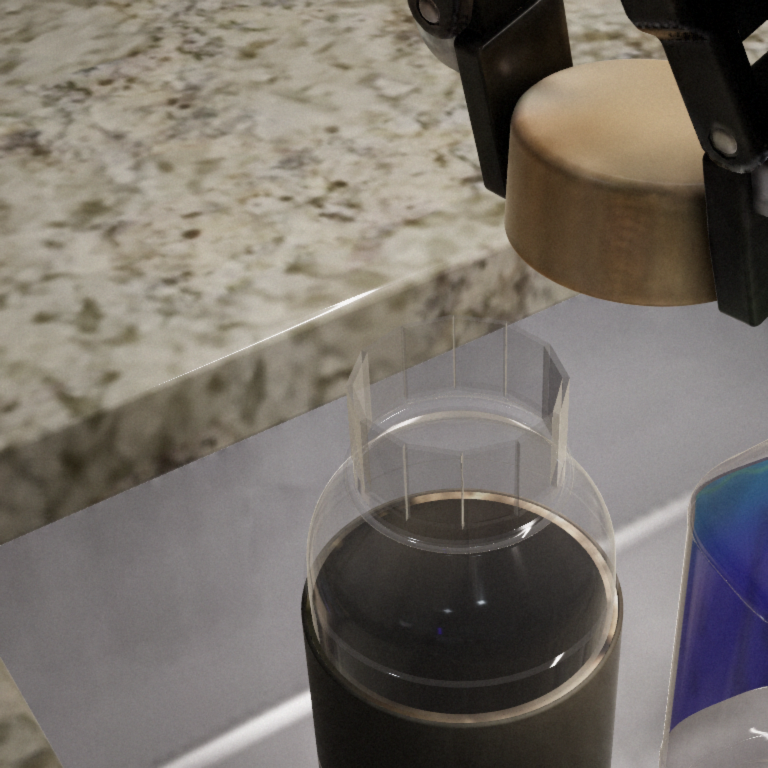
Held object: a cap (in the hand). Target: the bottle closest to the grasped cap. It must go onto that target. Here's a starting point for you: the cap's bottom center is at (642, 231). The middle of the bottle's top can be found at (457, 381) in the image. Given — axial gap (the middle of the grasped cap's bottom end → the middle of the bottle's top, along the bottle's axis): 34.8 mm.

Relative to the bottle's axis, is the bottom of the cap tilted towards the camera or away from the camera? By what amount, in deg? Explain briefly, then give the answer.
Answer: Bottom at (642, 231)
20 mm back along its center line: (654, 132)
If it were straight, that would be at (649, 134)
The difference has a component of 2.5 px away from the camera
At about 2.93 px/mm, that's 2.5 / 2.93 = 0.9 mm
Its top leans asin(0.9 / 20) = 3° that way, so its bottom points towards the camera
=> Towards, 3°
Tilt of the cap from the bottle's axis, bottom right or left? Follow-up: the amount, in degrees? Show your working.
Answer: Bottom at (642, 231)
20 mm back along its center line: (654, 132)
If it were straight, that would be at (649, 134)
The difference has a component of 5.7 px right
At about 5.85 px/mm, that's 5.7 / 5.85 = 1.0 mm
Its top leans asin(1.0 / 20) = 3° that way, so its bottom points left
=> Left, 3°
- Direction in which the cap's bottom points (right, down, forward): [-0.01, 0.80, 0.60]
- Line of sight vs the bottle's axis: 51°
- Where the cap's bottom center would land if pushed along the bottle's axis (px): (630, 380)
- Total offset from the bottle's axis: 34.0 mm
